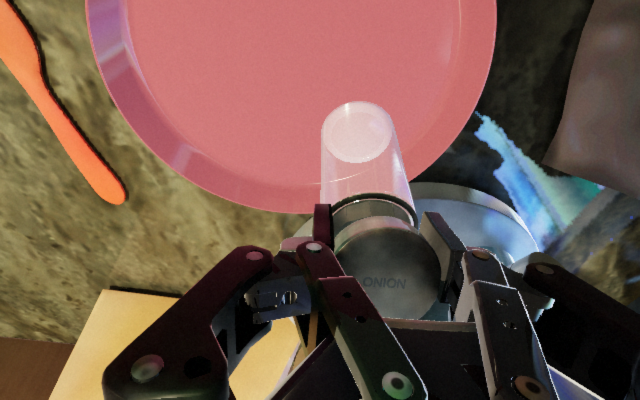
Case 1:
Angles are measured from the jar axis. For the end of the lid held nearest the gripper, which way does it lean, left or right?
right

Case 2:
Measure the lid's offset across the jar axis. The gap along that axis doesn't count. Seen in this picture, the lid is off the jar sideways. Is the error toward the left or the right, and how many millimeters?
Toward the right, 1.9 mm

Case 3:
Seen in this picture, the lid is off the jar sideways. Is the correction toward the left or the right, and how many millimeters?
Toward the left, 1.9 mm

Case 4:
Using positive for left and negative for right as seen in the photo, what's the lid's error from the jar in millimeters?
-1.9 mm

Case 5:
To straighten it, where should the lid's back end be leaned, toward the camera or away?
It should be leaned away from the camera.
